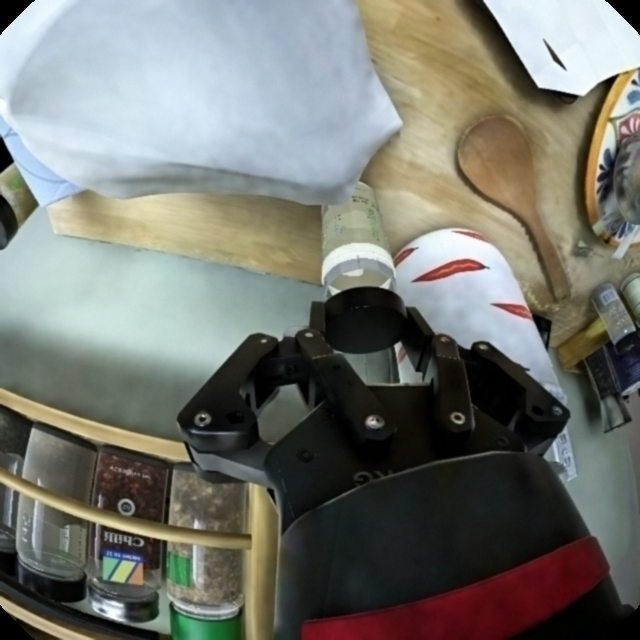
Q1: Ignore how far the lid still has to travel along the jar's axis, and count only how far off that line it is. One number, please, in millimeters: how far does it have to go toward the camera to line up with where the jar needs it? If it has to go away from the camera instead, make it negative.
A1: +1.9 mm
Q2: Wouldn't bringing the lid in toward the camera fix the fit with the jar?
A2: Yes
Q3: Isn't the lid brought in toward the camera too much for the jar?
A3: No
